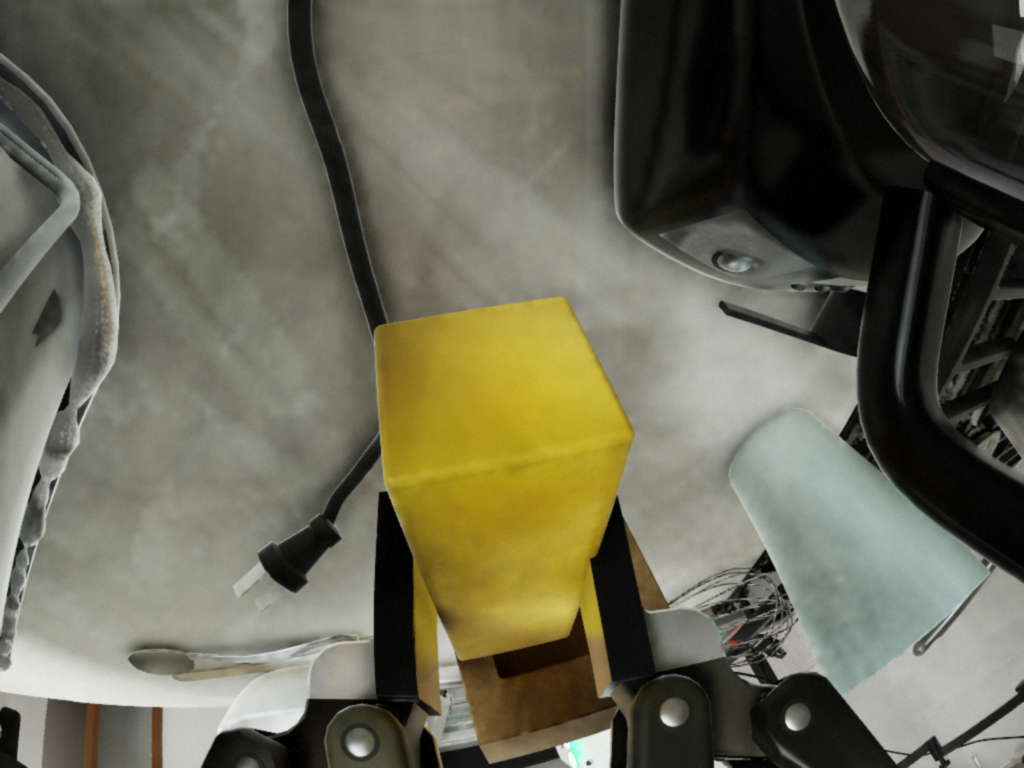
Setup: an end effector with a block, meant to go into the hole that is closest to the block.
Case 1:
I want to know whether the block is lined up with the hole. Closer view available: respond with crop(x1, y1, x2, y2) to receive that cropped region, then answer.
crop(180, 178, 770, 768)
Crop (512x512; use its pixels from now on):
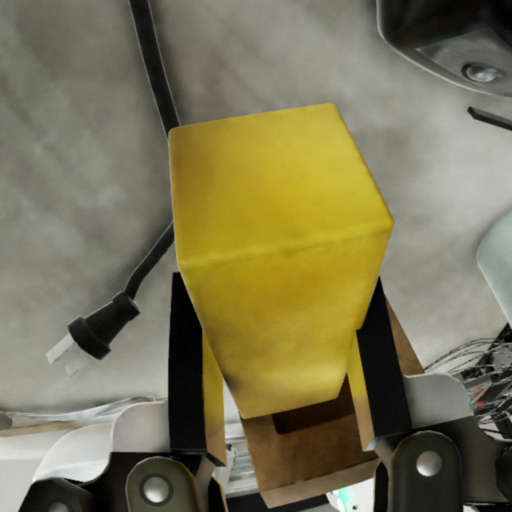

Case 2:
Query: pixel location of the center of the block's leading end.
(280, 368)

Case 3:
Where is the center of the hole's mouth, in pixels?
(313, 378)

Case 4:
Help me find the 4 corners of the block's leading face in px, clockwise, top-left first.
(225, 337), (314, 319), (338, 398), (242, 420)

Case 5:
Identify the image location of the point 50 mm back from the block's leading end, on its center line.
(275, 285)

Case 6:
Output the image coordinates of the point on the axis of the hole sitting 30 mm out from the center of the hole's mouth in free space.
(316, 330)

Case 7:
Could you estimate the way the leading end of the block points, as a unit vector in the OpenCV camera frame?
[0.00, 0.69, 0.72]

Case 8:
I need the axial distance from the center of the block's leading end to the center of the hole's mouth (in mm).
8.0 mm

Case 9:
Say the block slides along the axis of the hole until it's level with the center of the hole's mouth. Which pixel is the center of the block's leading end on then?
(281, 379)

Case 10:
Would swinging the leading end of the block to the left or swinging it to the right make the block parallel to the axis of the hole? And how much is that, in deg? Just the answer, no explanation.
right, 1°

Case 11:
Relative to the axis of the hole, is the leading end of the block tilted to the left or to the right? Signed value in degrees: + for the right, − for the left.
-1

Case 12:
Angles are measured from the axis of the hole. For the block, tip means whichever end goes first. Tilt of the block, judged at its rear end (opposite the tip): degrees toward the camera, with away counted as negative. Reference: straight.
7°

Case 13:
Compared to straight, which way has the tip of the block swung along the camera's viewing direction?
Away from the camera

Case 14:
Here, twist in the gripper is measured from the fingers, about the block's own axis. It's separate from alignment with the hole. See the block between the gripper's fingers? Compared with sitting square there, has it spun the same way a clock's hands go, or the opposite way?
It has spun the opposite way to a clock's hands, by 8°.

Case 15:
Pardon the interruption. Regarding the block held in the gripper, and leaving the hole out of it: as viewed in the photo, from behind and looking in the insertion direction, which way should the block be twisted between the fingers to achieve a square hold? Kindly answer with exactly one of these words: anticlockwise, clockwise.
clockwise
